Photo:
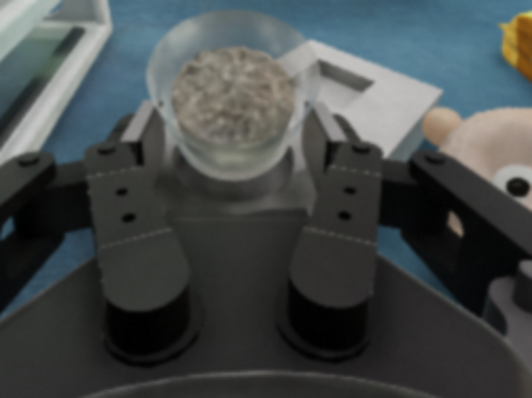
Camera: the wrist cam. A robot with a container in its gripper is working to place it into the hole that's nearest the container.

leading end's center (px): (233, 129)
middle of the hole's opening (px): (233, 153)
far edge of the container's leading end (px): (234, 84)
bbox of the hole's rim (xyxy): [171, 116, 294, 202]
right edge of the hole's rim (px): (293, 155)
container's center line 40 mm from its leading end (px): (234, 68)
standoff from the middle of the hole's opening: 8.3 mm
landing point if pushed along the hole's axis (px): (233, 143)
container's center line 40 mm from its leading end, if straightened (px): (235, 44)

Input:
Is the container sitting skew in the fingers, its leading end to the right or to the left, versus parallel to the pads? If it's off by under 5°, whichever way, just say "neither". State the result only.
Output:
neither

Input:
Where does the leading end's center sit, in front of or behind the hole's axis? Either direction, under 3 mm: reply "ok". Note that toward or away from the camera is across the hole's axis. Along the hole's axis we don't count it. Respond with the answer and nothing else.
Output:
behind

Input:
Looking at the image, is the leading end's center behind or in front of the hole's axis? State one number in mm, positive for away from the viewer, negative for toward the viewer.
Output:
6.2

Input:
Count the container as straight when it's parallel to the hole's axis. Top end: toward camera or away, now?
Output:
toward
